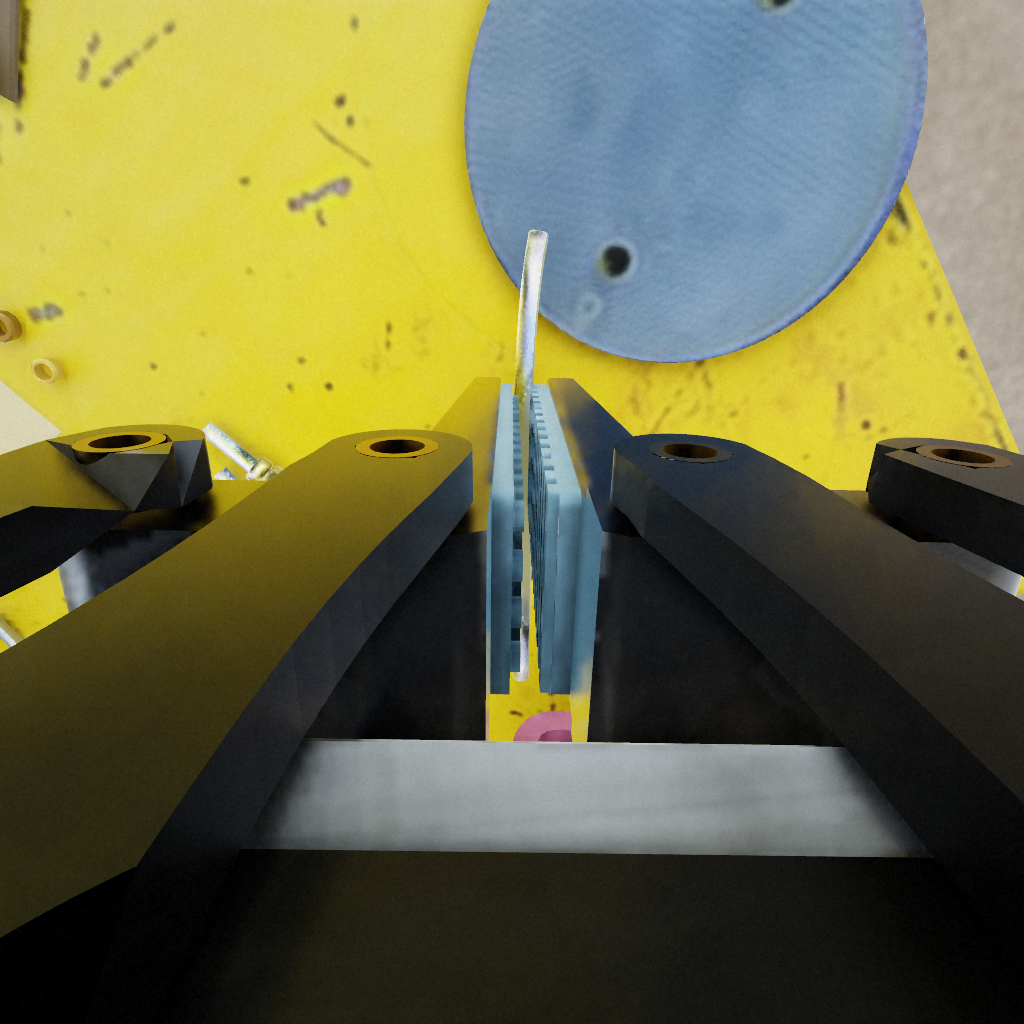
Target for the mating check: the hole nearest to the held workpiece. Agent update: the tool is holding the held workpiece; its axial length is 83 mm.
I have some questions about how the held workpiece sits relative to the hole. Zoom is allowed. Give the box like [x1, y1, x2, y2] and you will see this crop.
[350, 560, 620, 830]
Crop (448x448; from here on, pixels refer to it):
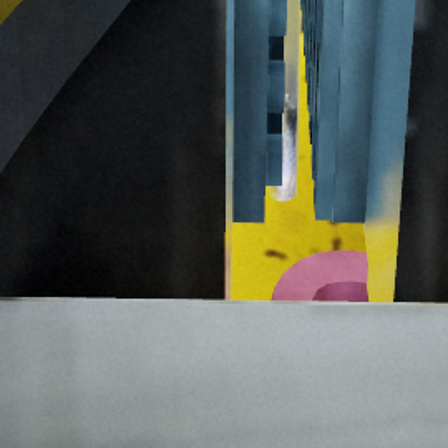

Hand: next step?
Swing the held workpiece's tail end 10° toward the viewer, pivoting on its leading end. Move the held workpiece 0.009 m to the right and 0.004 m toward the viewer. Then guide it straight in.

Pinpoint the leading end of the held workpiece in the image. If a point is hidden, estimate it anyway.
[282, 195]

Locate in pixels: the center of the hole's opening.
[349, 304]

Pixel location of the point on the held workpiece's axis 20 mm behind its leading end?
[287, 39]

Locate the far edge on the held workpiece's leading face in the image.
[283, 188]

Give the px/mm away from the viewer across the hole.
6.1

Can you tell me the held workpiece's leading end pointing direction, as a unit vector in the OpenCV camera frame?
[-0.03, 0.97, 0.26]

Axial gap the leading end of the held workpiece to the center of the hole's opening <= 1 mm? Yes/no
No

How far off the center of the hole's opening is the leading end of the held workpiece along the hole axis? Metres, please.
0.013 m

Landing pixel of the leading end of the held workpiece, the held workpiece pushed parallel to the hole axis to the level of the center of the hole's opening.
[278, 276]

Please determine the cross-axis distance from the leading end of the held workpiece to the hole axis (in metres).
0.010 m
